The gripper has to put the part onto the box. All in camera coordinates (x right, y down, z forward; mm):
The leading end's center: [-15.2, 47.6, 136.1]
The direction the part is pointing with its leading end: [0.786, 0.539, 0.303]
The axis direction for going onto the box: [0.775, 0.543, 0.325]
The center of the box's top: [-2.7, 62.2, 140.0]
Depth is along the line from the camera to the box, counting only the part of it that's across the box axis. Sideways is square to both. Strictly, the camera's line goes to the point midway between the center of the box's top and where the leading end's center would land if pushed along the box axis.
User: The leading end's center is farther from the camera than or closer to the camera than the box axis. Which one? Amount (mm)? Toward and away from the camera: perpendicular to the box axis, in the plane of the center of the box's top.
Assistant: 0.3 mm farther

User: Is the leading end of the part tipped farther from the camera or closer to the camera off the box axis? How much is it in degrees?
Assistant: 1.5° closer

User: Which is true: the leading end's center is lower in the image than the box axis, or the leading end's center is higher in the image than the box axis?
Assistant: Higher
